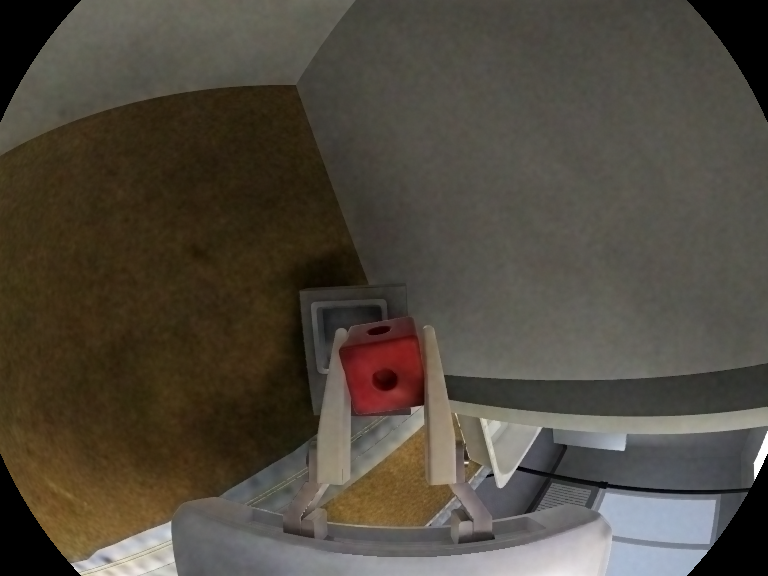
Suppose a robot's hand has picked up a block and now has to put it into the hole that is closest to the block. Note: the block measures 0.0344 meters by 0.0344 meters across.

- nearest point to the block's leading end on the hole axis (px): (346, 344)
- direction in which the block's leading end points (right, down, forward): [0.04, -0.17, 0.98]
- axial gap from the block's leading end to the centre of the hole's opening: 14.6 mm
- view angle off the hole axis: 17°
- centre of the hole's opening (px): (350, 338)

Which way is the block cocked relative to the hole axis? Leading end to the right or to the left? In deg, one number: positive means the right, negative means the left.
-2
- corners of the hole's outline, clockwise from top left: (316, 307), (381, 304), (384, 367), (322, 368)
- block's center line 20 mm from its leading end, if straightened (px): (385, 362)

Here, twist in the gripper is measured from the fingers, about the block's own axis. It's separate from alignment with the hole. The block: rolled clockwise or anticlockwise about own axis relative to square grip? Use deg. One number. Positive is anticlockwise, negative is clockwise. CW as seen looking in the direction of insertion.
8
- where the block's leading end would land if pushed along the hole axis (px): (387, 342)

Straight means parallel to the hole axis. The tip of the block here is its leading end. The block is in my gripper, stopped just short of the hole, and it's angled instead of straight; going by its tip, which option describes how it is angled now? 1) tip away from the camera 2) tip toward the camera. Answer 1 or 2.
2

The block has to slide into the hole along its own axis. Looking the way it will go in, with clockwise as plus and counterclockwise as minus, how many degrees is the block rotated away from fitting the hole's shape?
-8°

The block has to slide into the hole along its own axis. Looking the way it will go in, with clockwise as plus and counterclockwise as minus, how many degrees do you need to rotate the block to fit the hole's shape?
+8°
